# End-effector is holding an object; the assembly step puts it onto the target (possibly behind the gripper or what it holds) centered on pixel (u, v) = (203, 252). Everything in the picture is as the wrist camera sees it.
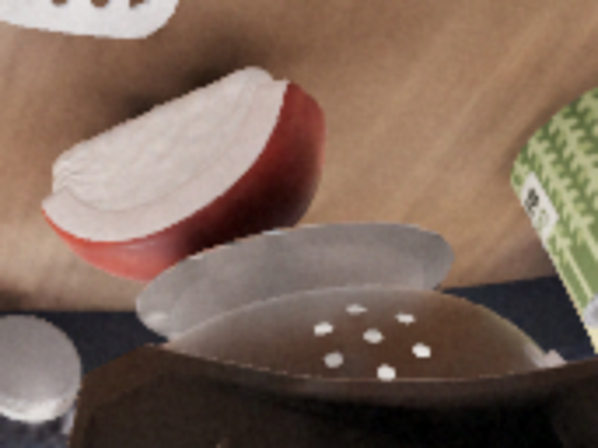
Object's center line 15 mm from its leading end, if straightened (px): (321, 359)
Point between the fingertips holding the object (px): (136, 377)
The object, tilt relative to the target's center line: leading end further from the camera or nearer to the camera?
Nearer
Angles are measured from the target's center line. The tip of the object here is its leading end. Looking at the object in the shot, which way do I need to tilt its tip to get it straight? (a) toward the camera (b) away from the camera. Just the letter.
b
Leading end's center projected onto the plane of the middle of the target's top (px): (278, 237)
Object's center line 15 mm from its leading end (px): (309, 363)
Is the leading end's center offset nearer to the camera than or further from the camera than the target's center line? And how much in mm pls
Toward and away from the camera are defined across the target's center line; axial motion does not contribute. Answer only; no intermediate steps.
Further, 4 mm
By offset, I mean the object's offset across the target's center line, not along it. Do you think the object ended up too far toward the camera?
No
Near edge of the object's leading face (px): (281, 224)
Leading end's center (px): (296, 289)
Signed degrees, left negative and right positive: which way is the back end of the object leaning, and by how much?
-8°
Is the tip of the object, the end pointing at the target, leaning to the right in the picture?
Yes
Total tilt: 9°
